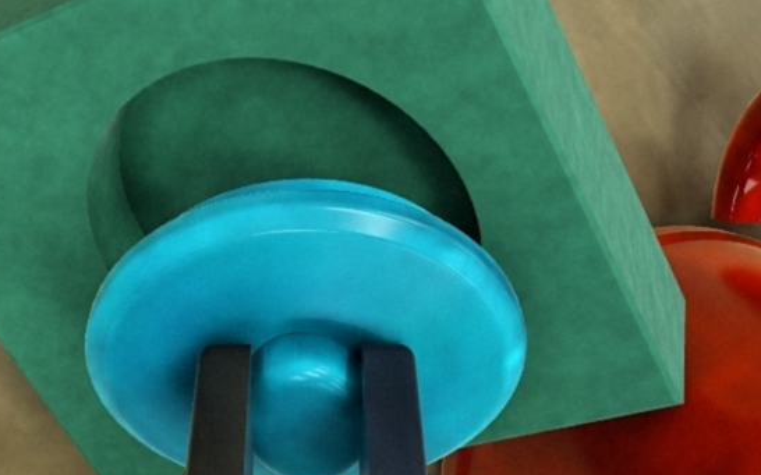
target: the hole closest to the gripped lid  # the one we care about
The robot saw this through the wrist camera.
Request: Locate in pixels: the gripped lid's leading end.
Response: (303, 305)
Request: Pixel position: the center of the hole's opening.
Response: (277, 237)
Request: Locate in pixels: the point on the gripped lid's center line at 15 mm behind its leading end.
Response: (304, 392)
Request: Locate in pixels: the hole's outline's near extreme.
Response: (345, 75)
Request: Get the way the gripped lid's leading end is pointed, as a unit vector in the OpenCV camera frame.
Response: [0.00, -0.67, 0.75]
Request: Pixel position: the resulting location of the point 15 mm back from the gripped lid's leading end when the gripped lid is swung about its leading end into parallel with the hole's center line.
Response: (274, 378)
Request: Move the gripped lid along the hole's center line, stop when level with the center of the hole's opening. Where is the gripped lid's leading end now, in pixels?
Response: (329, 243)
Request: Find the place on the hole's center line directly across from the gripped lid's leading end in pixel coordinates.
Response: (248, 298)
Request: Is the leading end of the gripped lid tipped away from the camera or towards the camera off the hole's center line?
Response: towards
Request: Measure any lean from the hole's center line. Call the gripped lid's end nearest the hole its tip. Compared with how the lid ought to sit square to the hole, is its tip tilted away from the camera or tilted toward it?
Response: Toward it
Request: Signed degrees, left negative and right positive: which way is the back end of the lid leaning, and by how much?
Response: +17°
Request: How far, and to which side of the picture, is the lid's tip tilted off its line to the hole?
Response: 17° to the left
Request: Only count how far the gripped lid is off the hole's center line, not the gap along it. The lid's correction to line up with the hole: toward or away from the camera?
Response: Away
